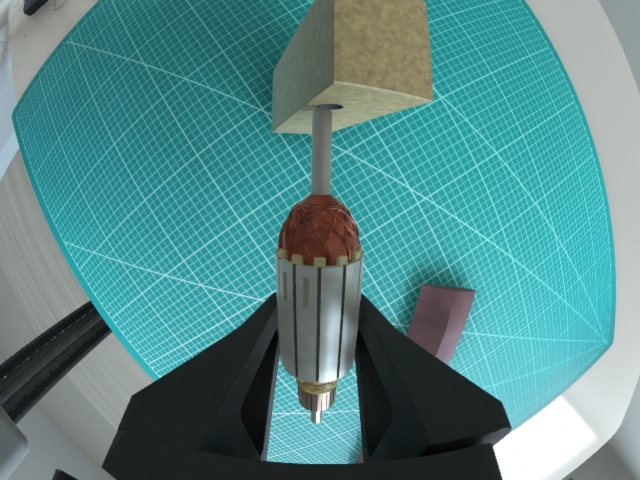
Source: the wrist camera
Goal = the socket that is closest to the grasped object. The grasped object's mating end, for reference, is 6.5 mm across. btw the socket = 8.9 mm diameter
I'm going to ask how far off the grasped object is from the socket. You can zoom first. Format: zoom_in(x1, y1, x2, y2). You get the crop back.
zoom_in(260, 80, 380, 200)
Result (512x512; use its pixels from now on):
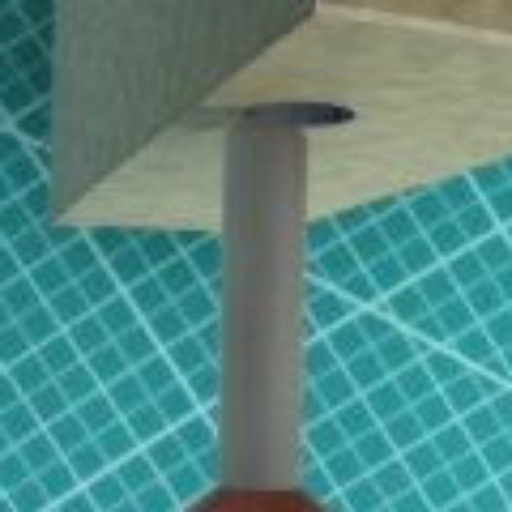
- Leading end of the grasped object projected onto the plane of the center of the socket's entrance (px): (266, 108)
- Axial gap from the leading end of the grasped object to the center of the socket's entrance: 1.5 mm
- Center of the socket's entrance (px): (299, 114)

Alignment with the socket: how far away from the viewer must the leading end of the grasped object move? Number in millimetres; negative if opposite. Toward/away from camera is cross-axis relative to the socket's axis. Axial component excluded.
+2.1
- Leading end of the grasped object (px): (265, 126)
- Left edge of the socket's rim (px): (241, 113)

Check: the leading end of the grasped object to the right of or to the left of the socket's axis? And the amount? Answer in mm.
2.6 mm left

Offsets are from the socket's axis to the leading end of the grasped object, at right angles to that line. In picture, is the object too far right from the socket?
No

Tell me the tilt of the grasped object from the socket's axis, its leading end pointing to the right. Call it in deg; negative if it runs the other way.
+0.3
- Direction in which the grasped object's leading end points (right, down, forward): [0.02, -0.96, -0.28]
